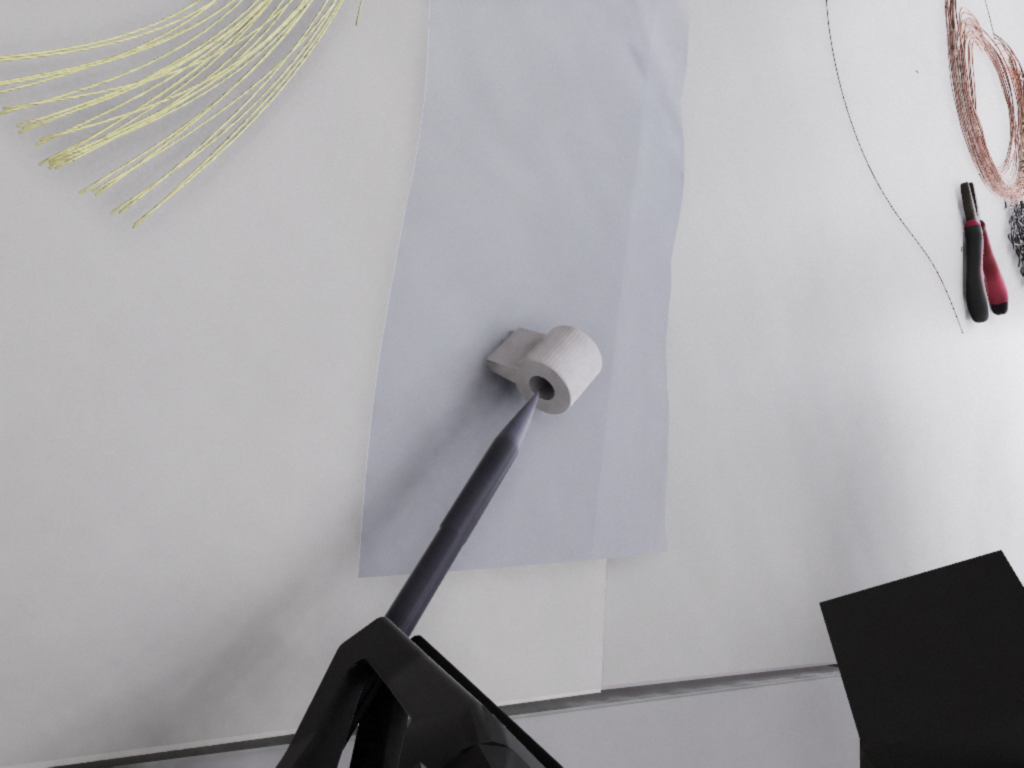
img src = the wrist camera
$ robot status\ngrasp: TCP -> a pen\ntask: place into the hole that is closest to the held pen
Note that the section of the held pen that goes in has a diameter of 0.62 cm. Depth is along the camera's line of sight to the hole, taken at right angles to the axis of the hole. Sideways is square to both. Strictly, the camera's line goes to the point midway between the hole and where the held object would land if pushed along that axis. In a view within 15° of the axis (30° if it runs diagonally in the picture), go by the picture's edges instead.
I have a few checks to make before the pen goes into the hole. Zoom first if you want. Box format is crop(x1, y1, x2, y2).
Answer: crop(480, 370, 580, 470)
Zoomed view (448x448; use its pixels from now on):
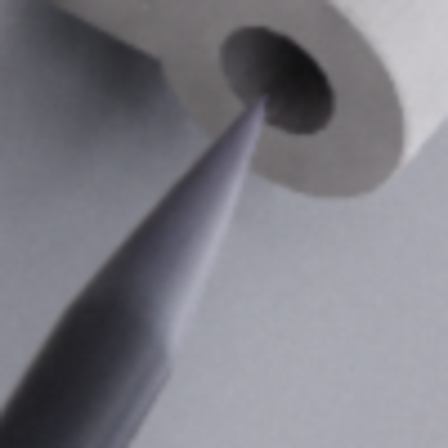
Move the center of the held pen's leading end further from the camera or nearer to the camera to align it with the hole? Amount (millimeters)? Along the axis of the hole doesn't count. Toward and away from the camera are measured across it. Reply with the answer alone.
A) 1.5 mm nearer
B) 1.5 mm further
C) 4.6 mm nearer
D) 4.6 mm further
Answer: A
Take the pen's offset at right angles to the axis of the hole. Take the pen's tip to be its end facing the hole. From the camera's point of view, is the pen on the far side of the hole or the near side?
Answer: The far side
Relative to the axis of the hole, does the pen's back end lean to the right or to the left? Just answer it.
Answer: right
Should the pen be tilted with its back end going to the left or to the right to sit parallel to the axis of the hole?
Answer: left
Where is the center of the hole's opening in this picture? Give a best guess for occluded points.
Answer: (276, 80)
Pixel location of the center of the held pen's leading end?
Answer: (263, 98)
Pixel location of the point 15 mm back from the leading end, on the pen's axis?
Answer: (179, 240)
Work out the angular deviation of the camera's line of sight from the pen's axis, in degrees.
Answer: 51
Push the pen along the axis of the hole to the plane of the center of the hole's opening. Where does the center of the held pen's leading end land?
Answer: (270, 91)
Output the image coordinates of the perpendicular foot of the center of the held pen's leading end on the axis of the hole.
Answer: (270, 87)
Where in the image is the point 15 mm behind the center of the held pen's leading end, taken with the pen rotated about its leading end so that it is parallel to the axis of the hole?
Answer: (151, 222)
